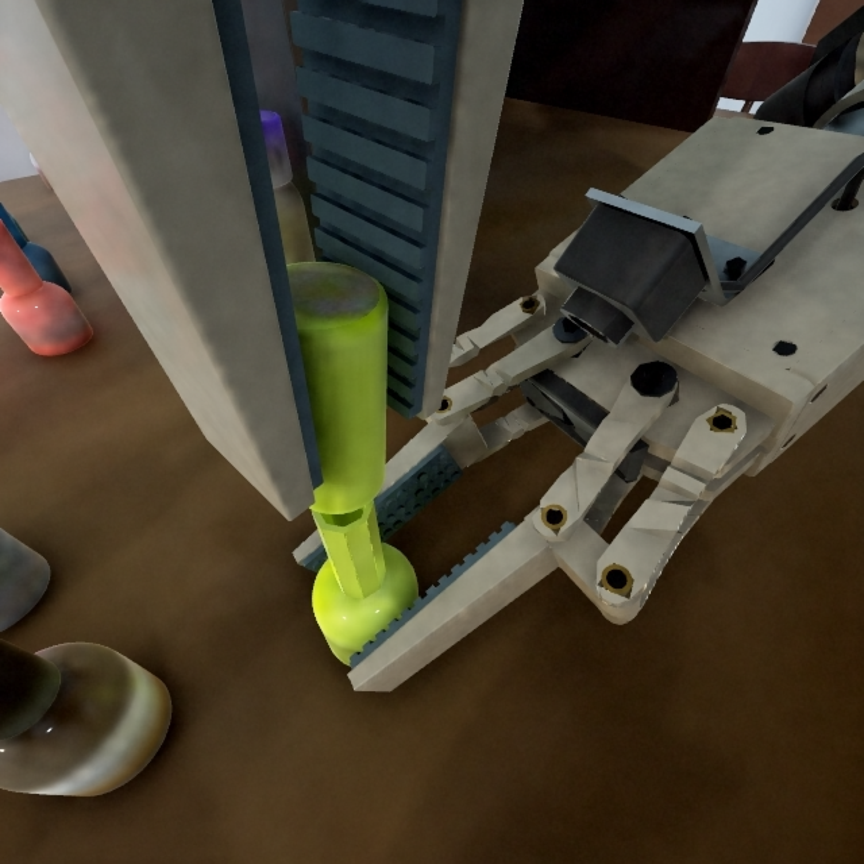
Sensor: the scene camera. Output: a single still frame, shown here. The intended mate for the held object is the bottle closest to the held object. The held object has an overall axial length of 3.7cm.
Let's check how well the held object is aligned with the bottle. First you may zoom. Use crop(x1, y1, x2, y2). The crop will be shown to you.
crop(130, 250, 500, 620)
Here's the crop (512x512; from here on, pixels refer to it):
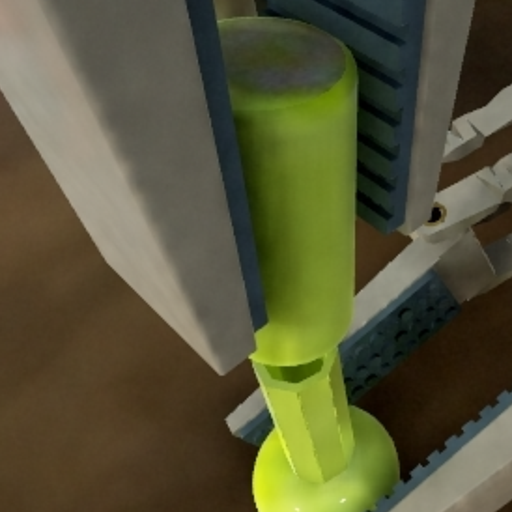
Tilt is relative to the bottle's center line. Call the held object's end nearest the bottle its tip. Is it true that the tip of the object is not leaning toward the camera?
Yes
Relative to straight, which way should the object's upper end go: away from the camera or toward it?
Its upper end should go away from the camera.
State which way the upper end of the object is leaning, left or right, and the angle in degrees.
Right, 4 degrees
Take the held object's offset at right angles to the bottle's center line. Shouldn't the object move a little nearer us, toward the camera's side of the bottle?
No
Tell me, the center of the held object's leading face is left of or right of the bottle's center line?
Right
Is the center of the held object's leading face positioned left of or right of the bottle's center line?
Right
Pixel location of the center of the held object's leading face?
(289, 314)
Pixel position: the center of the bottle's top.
(295, 355)
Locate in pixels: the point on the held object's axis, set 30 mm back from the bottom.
(265, 123)
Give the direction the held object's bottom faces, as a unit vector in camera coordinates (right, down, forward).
[-0.08, 0.68, 0.73]
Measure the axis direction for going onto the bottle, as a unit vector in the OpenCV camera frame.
[0.00, 0.68, 0.73]
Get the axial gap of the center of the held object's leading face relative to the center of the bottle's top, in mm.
14.2 mm
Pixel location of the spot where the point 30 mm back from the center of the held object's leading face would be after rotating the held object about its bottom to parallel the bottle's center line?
(239, 122)
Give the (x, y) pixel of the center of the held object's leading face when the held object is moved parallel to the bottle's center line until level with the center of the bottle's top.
(304, 371)
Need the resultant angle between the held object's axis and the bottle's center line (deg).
5 deg
